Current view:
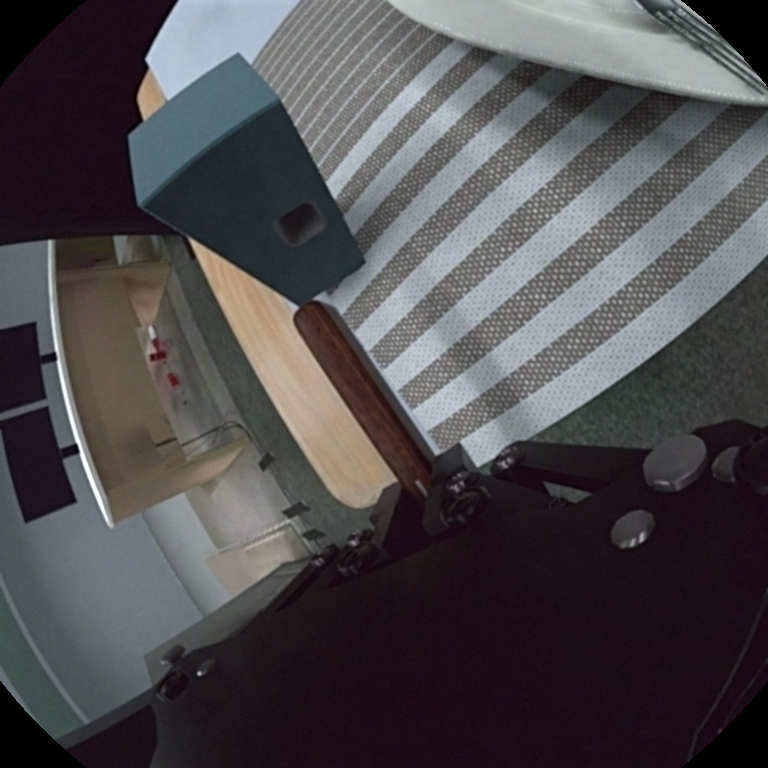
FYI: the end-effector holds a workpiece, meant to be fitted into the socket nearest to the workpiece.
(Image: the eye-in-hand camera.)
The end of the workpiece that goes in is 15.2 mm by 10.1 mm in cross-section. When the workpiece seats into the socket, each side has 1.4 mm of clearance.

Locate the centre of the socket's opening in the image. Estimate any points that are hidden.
(300, 224)

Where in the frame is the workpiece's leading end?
(309, 307)

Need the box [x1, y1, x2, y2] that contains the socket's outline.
[275, 203, 324, 244]

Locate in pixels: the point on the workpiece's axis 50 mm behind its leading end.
(411, 459)

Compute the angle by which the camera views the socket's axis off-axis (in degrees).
54°

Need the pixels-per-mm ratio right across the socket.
3.2

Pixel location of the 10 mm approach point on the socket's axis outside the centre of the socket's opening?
(314, 247)

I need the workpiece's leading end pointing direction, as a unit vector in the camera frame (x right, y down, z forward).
[-0.56, -0.82, 0.08]

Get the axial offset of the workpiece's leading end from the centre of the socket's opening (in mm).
27 mm

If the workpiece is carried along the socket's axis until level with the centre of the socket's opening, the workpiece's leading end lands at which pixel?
(273, 240)

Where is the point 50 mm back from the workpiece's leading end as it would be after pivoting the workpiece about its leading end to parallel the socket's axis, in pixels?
(399, 466)

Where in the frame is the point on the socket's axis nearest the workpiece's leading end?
(339, 290)

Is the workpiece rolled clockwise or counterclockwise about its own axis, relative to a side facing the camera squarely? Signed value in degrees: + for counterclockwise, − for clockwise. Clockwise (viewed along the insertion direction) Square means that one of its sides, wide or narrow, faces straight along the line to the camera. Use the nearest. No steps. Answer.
18

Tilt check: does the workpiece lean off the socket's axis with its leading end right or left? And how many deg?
Left, 4°

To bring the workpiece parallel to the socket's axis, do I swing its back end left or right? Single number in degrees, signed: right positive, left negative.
-4

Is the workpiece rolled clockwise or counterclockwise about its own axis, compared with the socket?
Counterclockwise

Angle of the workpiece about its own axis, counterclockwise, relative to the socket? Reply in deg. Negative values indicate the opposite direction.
9
